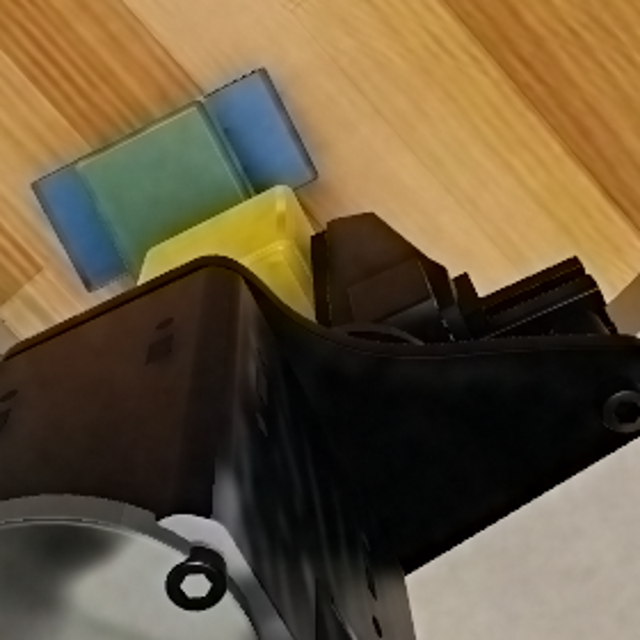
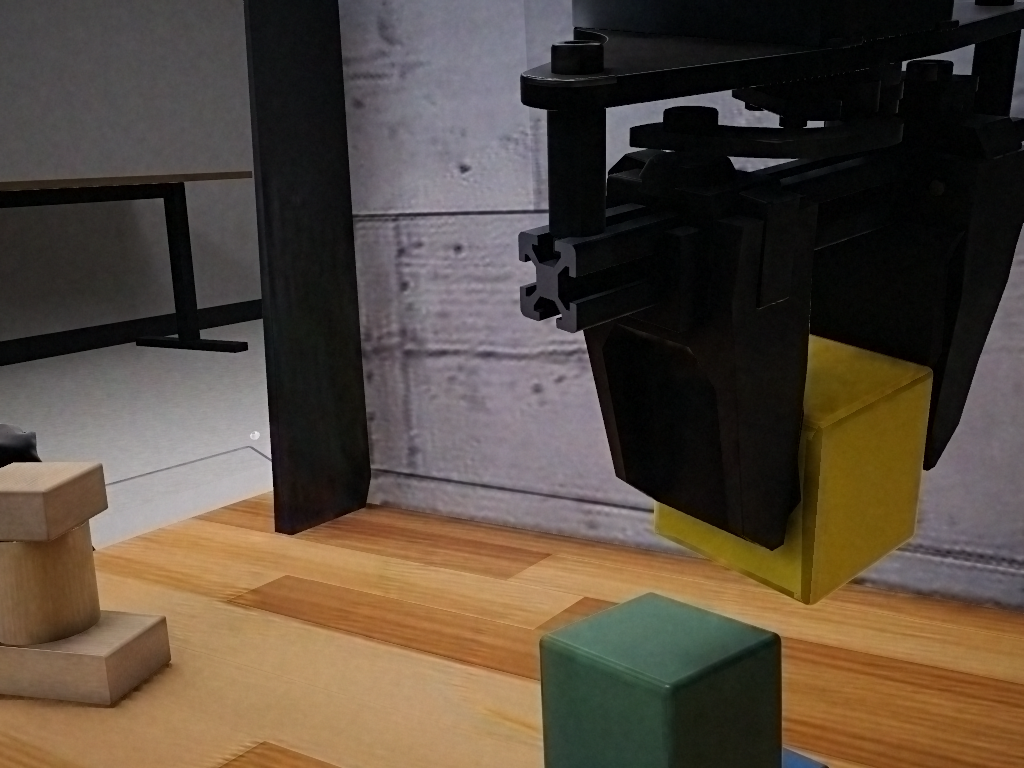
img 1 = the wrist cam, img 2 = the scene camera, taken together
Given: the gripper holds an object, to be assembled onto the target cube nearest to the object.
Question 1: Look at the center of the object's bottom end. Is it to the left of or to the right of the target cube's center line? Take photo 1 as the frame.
Right
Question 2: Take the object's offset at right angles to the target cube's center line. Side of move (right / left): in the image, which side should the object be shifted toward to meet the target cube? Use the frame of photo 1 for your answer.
Left
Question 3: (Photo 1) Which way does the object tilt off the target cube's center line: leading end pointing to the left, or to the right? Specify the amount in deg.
Right, 2°
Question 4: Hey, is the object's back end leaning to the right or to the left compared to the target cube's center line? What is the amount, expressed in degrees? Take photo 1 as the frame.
Left, 2°
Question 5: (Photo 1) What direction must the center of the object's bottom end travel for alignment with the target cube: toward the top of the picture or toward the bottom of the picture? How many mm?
Up, 13.6 mm
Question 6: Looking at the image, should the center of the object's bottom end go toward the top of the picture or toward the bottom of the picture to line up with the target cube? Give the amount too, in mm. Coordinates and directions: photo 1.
Up, 13.6 mm
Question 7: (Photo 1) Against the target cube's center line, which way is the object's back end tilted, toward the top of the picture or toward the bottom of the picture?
Down
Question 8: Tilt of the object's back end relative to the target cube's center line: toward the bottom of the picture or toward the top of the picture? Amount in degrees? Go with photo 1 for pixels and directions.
Down, 12°
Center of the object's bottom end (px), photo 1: (253, 283)
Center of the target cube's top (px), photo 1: (170, 198)
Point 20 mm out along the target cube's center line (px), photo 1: (163, 211)
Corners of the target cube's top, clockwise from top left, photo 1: (69, 164), (199, 97), (269, 231), (141, 297)
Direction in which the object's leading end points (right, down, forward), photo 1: [-0.02, -0.31, 0.95]
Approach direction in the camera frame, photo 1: [-0.06, -0.11, 0.99]
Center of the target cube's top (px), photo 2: (658, 633)
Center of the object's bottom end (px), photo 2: (782, 536)
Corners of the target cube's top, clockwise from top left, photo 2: (534, 634), (650, 587), (785, 631), (668, 688)
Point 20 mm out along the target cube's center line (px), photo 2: (655, 519)
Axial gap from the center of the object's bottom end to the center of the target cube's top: 19.2 mm
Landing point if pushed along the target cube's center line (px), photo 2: (783, 650)
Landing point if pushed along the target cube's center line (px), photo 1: (251, 264)
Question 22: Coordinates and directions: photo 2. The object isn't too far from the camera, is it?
No, it isn't.
